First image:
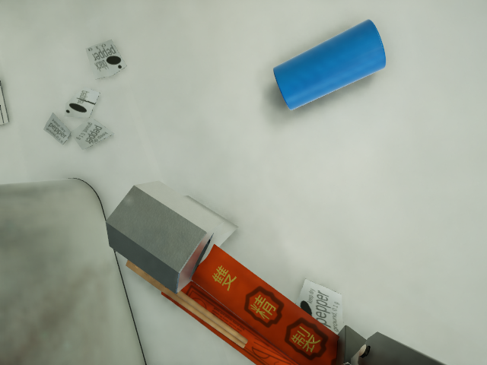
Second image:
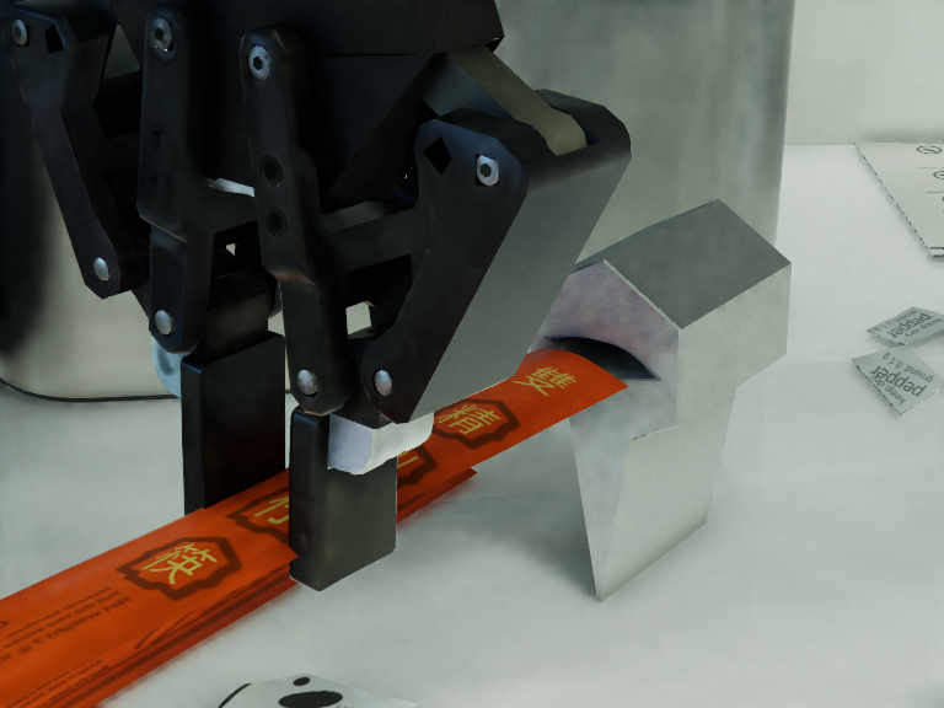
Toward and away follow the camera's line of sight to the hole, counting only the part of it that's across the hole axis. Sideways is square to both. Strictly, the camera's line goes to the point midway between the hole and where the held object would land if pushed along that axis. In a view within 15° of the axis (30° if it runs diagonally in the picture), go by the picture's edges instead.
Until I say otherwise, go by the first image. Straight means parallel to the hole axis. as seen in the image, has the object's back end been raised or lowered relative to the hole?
it's been lowered.
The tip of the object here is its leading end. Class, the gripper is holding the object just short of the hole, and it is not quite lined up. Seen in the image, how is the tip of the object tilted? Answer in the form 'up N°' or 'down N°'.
up 3°
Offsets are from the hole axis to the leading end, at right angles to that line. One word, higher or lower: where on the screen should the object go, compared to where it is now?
higher
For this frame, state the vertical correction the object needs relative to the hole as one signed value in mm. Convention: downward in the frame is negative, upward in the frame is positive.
+2.1 mm
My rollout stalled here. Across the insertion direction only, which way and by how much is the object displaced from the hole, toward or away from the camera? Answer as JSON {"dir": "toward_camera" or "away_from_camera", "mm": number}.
{"dir": "away_from_camera", "mm": 5.1}
